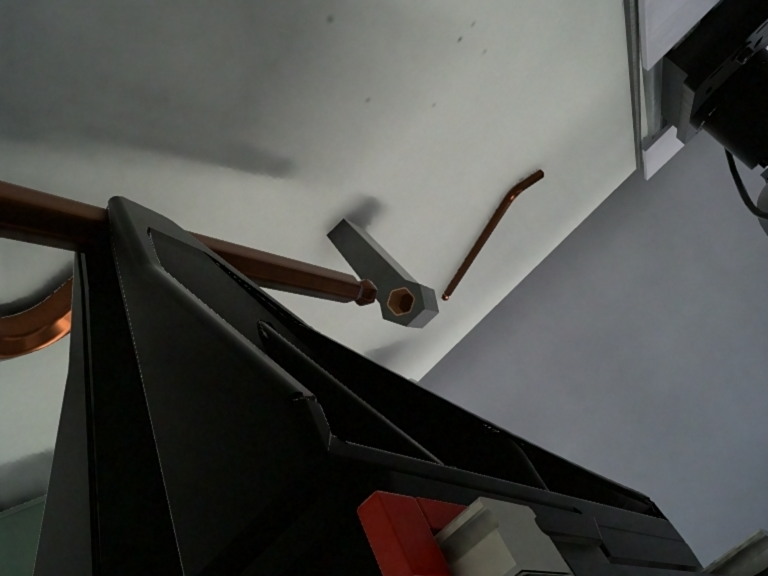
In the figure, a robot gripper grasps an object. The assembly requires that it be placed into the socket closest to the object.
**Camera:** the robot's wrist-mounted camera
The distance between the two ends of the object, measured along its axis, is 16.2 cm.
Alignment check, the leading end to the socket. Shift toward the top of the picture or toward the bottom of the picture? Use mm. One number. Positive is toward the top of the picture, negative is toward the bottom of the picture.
1.1

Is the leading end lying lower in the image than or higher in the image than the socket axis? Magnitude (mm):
1.1 mm lower

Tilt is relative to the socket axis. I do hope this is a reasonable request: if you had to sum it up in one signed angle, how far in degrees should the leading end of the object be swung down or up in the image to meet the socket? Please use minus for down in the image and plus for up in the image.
+3°

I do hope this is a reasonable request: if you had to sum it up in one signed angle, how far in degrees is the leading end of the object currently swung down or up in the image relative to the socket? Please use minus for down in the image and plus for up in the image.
-3°

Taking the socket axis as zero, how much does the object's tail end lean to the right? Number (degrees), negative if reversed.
-13

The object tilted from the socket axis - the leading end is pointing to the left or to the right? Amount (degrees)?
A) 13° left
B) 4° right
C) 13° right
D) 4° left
C
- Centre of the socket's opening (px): (400, 301)
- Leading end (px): (370, 294)
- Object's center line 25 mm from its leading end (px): (325, 283)
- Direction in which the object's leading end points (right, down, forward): [0.48, 0.13, 0.87]
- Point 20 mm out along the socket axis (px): (386, 297)
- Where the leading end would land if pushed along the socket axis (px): (408, 304)
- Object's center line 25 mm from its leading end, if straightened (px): (343, 287)
